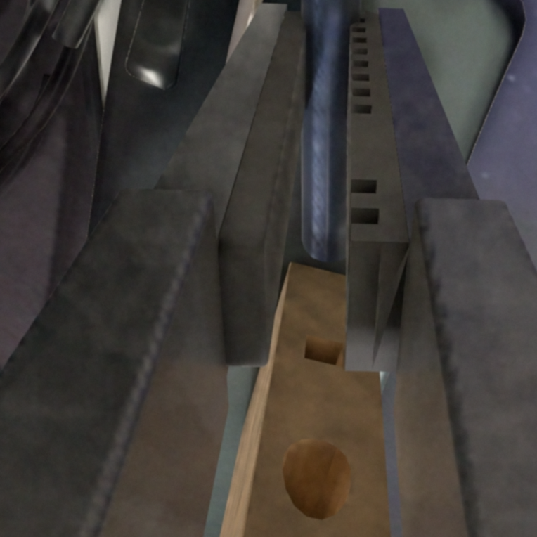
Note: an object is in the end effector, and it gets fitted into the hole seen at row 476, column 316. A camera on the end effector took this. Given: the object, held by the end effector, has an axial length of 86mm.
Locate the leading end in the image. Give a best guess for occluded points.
(328, 245)
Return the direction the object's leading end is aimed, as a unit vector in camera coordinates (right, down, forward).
[-0.03, 0.93, 0.37]
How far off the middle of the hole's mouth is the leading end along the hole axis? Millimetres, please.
25.2 mm
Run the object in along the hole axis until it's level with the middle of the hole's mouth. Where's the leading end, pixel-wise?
(288, 376)
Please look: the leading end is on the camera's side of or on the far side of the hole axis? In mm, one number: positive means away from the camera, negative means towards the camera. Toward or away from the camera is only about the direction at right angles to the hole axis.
18.4
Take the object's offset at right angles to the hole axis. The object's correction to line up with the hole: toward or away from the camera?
Toward
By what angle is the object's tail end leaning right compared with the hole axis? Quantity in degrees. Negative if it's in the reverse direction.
-14
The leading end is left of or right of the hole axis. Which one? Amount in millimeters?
left, 8.7 mm
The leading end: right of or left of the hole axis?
left
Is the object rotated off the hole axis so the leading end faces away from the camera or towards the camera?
away
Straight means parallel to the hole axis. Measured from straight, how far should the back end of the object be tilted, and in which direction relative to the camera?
4°, away from the camera
